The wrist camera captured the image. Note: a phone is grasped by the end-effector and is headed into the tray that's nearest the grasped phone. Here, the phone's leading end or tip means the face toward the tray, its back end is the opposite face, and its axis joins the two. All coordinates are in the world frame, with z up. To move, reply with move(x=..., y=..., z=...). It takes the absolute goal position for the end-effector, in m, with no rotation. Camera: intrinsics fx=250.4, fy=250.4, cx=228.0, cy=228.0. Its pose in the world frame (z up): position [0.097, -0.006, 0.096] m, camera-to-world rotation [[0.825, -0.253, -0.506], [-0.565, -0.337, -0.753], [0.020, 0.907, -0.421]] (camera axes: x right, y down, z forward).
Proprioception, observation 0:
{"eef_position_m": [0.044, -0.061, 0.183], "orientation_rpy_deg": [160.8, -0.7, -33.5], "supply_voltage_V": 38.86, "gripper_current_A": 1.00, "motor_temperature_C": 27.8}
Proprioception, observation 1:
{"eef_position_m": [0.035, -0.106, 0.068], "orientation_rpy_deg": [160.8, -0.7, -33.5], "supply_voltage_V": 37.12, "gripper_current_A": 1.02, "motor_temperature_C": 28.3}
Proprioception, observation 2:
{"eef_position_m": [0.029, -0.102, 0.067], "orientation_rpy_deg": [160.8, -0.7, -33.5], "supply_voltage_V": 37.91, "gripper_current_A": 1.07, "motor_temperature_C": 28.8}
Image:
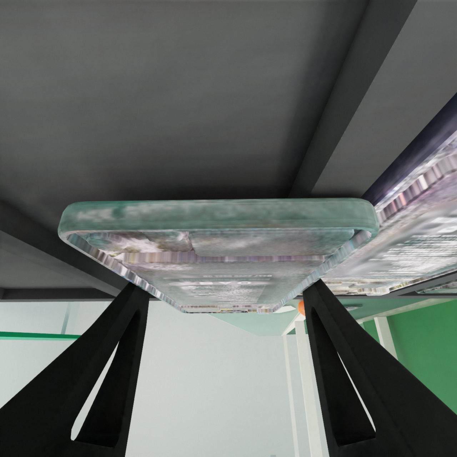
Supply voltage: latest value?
37.91 V

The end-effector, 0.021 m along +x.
move(x=0.050, y=-0.102, z=0.067)

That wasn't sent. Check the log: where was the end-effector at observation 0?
[0.044, -0.061, 0.183]
